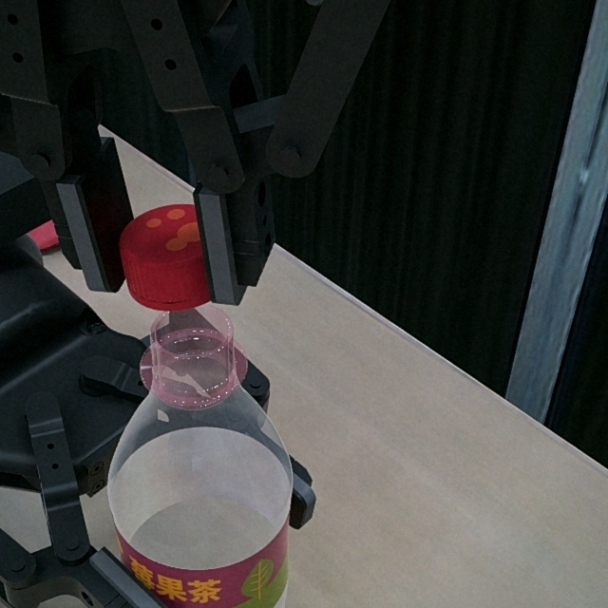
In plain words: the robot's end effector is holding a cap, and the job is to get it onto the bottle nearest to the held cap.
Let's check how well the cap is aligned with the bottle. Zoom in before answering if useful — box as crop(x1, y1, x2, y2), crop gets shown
crop(90, 180, 370, 460)
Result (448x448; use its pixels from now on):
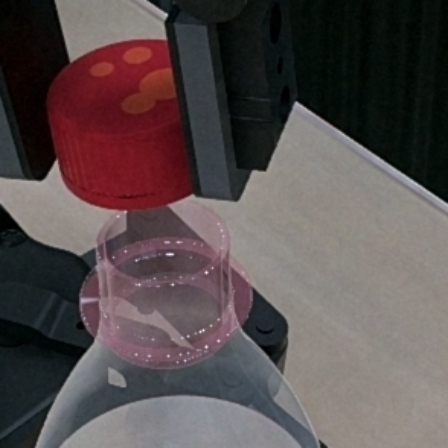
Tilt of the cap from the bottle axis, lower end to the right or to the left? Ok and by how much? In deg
5.2 degrees right
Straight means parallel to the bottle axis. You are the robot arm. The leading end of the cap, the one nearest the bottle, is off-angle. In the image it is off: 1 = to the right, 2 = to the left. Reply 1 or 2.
1
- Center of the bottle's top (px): [162, 239]
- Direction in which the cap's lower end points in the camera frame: [0.09, 0.77, 0.64]
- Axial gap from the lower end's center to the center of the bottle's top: 24.1 mm
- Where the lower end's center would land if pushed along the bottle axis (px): [154, 257]
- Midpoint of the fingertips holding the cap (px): [129, 127]
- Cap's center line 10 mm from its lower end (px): [135, 110]
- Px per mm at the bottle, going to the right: 5.4
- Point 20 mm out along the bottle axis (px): [155, 157]
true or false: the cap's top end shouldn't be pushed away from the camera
true
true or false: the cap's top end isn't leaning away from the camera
false
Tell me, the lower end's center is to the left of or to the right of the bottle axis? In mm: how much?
1.8 mm left
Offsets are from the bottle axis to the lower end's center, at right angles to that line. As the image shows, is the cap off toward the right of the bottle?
No
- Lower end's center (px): [145, 156]
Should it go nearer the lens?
No
